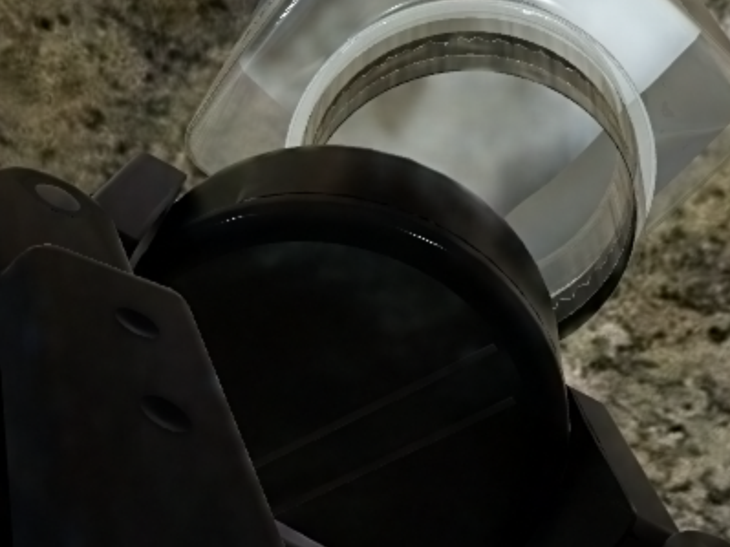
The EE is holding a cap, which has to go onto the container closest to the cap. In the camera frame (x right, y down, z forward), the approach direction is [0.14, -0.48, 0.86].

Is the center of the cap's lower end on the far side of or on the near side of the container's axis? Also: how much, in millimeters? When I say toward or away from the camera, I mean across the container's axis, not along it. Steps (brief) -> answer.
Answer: Leading end at [334, 349], container at [464, 228]
Gap along the axis ≈ 22.6 mm
Pushed straight on, it lands at [349, 263]
Its miss has a component of 43.4 px to the far side
Scale that way ≈ 6.23 px/mm
Offset = 43.4 / 6.23 = 7.0 mm
So: Far side, 7.0 mm
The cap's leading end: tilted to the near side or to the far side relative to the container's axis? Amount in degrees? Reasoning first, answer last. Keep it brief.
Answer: If it were straight, the cap would be seen about 34° from end-on
It's seen about 30° from end-on
Its rear end leans 34 - 30 = 4° to the near side, so its leading end points to the far side
So: Far side, 4°
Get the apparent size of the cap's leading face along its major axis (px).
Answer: 436 px
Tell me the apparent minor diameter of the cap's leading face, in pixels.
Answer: 377 px
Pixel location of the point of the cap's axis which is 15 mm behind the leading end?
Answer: [319, 413]
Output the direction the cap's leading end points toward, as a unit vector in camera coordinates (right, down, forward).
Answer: [0.16, -0.42, 0.89]
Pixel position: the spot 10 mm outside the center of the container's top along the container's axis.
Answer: [465, 263]
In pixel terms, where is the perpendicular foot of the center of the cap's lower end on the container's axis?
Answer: [466, 313]
